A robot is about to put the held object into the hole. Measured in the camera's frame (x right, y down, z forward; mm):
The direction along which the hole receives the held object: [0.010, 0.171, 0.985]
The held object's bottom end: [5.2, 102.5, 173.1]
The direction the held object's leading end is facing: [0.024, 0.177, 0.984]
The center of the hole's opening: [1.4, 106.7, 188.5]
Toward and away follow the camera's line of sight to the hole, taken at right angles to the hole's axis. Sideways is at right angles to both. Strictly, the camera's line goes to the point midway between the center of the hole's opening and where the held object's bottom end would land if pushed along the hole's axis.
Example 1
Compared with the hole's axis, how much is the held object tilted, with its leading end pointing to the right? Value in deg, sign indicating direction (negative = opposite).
+1
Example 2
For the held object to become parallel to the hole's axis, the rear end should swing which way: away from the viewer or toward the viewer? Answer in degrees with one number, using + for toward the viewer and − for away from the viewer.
0
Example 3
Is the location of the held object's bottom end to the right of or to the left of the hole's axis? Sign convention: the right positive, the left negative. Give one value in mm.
+4
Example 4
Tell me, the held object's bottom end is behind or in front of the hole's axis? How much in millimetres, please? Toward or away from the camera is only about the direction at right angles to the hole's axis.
in front, 1 mm
